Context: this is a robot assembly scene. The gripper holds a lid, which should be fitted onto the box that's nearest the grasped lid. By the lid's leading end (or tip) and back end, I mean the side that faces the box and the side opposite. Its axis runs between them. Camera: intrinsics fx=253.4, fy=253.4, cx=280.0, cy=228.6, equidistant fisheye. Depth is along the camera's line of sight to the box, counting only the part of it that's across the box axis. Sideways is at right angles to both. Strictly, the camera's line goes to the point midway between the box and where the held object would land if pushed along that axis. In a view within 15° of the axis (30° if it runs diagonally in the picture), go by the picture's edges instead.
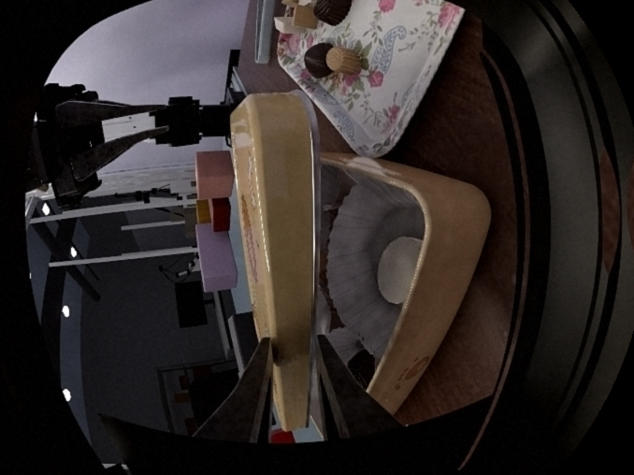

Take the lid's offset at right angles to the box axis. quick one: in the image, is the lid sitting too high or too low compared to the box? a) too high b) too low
a
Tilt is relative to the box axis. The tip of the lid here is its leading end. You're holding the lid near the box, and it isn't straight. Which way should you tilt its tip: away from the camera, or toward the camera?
away
